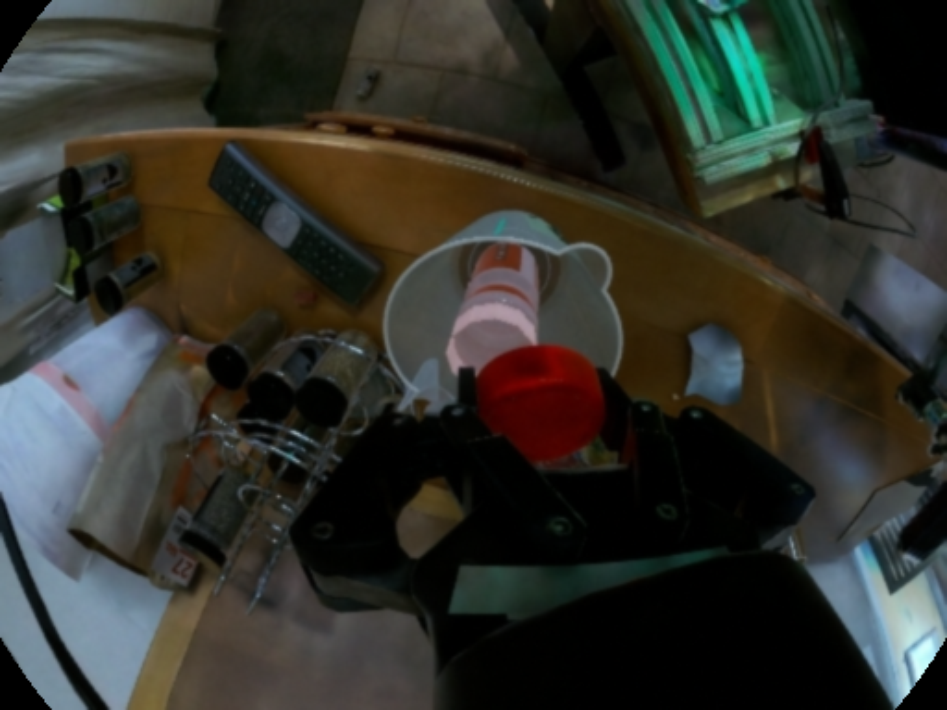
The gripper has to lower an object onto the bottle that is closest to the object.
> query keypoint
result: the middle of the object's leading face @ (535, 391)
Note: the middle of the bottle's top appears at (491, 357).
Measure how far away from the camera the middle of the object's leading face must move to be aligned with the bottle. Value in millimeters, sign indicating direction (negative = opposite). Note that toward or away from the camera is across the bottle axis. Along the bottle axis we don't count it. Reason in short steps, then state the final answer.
Leading end at (535, 391), bottle at (491, 357)
Gap along the axis ≈ 36.7 mm
Pushed straight on, it lands at (535, 345)
Its miss has a component of 14.6 px closer to the camera
Scale that way ≈ 1.63 px/mm
Offset = 14.6 / 1.63 = 9.0 mm
Answer: 9.0
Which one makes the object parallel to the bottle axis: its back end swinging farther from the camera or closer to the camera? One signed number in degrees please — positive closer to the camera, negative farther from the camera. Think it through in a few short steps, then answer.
Leading end at (535, 391)
10 mm back along its center line: (538, 409)
If it were straight, that would be at (536, 407)
The difference has a component of 2.8 px farther from the camera
At about 1.83 px/mm, that's 2.8 / 1.83 = 1.5 mm
Its back end leans asin(1.5 / 10) = 9° that way, so its leading end points closer to the camera
Answer: 9
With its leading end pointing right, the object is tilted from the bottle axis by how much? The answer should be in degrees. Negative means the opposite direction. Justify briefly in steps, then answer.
Leading end at (535, 391)
10 mm back along its center line: (538, 409)
If it were straight, that would be at (536, 407)
The difference has a component of 2.7 px right
At about 2.43 px/mm, that's 2.7 / 2.43 = 1.1 mm
Its back end leans asin(1.1 / 10) = 6° that way, so its leading end points left
Answer: -6
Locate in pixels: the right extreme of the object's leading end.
(597, 390)
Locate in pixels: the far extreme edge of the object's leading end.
(529, 429)
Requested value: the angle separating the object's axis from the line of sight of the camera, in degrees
49
